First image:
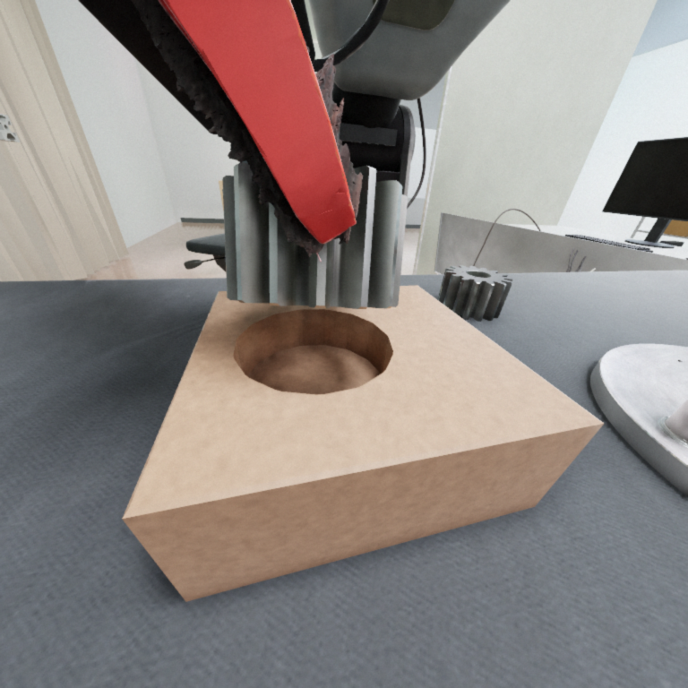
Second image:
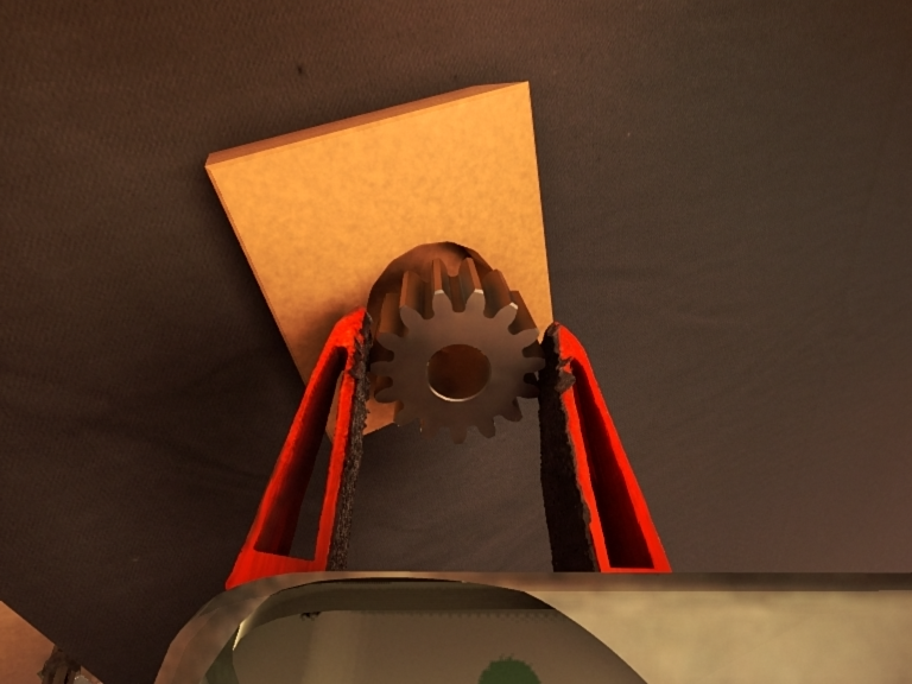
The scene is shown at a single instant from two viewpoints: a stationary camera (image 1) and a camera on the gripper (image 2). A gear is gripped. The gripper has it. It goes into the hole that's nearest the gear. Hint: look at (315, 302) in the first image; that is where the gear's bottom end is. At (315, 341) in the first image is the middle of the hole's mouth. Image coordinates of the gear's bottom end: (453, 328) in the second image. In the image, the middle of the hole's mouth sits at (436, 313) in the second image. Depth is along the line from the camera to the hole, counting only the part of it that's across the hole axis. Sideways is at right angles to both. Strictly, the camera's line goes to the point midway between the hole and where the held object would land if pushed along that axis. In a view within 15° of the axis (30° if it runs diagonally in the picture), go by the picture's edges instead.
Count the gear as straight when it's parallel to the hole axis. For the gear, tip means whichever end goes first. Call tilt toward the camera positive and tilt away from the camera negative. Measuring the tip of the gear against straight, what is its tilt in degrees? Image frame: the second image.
-14°
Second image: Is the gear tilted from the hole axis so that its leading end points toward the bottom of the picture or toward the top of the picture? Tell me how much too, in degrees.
15 deg up
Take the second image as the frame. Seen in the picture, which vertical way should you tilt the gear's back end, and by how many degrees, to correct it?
Up, 15°
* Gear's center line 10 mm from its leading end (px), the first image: (316, 262)
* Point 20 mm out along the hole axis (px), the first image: (315, 272)
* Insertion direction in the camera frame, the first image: [-0.06, 0.85, 0.53]
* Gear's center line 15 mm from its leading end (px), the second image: (456, 353)
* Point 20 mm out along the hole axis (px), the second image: (463, 340)
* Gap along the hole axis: 12.2 mm
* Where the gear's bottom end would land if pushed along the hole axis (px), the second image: (437, 313)
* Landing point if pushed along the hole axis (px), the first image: (315, 341)
